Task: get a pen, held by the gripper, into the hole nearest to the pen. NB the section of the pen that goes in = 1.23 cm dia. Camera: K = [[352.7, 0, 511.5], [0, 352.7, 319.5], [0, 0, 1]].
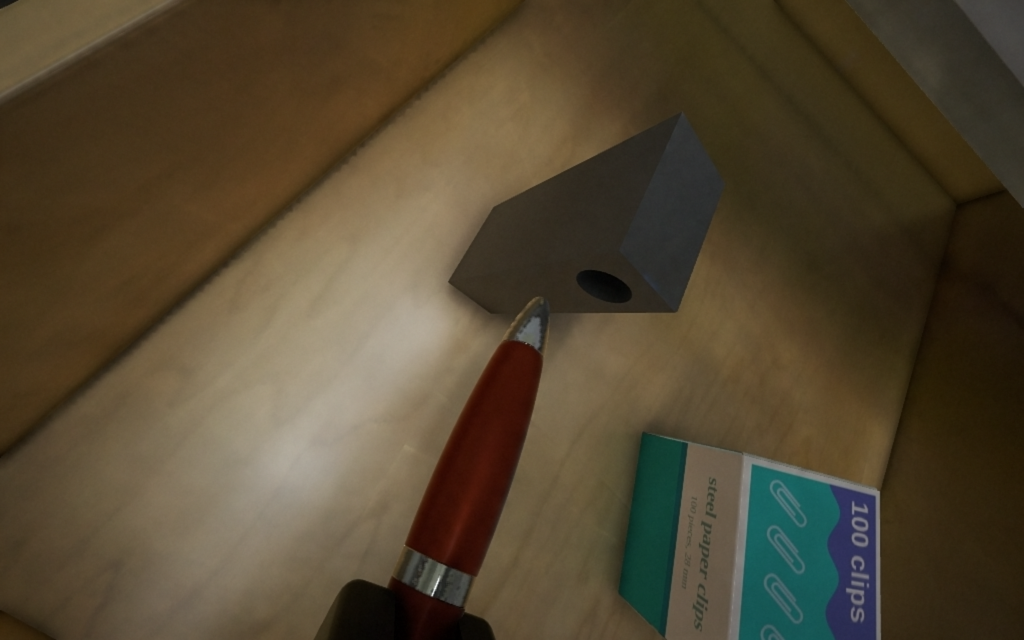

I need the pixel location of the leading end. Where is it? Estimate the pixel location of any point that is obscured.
(541, 301)
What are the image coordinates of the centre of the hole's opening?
(603, 287)
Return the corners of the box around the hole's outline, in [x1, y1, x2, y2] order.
[576, 269, 632, 303]
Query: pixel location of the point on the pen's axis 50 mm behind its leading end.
(446, 537)
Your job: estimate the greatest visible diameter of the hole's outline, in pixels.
59 px
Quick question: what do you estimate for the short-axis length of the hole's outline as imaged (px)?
27 px
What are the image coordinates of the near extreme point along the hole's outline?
(611, 274)
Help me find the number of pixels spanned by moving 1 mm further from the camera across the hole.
1.8
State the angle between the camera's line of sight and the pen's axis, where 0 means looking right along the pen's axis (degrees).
51°
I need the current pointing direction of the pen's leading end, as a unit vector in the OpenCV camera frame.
[0.34, -0.76, 0.56]
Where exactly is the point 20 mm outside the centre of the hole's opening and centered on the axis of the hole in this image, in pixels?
(572, 353)
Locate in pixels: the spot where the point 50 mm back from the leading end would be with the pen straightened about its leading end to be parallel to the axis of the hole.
(431, 517)
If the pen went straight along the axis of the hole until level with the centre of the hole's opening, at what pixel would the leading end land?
(566, 252)
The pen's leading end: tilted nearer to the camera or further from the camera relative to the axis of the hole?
further
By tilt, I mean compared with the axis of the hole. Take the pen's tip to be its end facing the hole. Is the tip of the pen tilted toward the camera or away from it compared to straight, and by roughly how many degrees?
Away from the camera, 17°
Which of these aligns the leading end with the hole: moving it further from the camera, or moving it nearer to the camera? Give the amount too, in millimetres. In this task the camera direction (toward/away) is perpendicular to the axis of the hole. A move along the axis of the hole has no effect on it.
further, 8 mm
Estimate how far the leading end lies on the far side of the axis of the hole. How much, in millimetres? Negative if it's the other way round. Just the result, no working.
-8
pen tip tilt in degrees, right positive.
-5
